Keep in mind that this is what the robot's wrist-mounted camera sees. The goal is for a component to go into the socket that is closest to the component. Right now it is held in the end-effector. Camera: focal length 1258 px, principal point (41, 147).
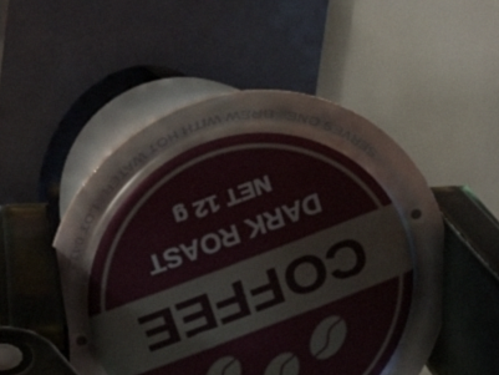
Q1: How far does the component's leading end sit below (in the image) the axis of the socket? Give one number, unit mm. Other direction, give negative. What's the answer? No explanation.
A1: -0.9
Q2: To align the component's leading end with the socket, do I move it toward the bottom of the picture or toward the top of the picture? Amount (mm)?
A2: Down, 0.9 mm
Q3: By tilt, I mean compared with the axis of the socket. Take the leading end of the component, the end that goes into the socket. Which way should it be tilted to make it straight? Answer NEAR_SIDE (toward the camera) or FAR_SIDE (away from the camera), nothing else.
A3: NEAR_SIDE
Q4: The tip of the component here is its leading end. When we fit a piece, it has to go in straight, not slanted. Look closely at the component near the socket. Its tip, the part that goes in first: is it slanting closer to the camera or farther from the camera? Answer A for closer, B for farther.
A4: B
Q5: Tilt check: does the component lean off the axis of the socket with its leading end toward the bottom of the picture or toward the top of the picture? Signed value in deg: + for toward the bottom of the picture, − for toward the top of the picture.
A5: -12
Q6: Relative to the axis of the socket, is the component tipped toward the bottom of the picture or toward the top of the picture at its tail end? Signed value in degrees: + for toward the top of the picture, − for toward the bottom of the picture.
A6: -12
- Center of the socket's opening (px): (139, 186)
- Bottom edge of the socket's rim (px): (103, 303)
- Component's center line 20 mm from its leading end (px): (204, 230)
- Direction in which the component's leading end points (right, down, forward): [-0.10, -0.24, 0.97]
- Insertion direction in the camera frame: [-0.55, -0.17, 0.82]
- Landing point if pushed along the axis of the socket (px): (141, 181)
